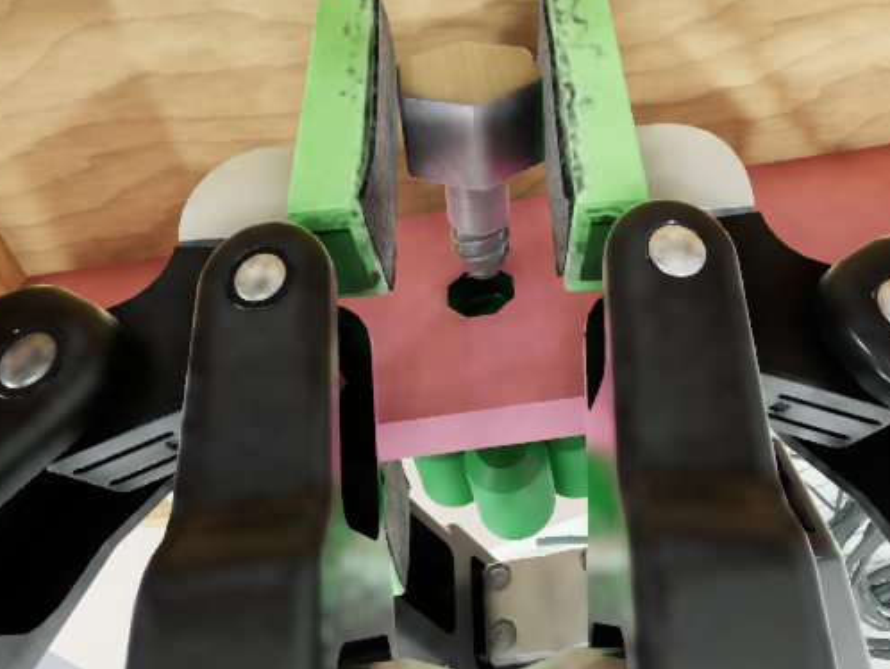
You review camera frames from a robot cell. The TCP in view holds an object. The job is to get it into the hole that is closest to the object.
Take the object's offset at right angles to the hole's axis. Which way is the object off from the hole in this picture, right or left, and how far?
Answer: Right, 1.2 mm
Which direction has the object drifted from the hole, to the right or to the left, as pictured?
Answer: It has drifted to the right.
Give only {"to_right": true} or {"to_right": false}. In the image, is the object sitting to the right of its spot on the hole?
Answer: {"to_right": true}
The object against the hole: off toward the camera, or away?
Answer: away
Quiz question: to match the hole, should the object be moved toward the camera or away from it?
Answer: Toward it
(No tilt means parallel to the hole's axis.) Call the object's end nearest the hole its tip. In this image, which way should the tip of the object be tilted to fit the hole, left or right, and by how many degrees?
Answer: Right, 6 degrees
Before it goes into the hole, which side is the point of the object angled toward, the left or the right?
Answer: It's angled toward the left.
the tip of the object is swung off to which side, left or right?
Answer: left
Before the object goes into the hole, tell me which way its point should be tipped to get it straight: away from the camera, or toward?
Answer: Toward
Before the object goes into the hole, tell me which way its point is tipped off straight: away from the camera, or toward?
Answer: Away
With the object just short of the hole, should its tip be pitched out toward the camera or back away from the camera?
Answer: Out toward the camera
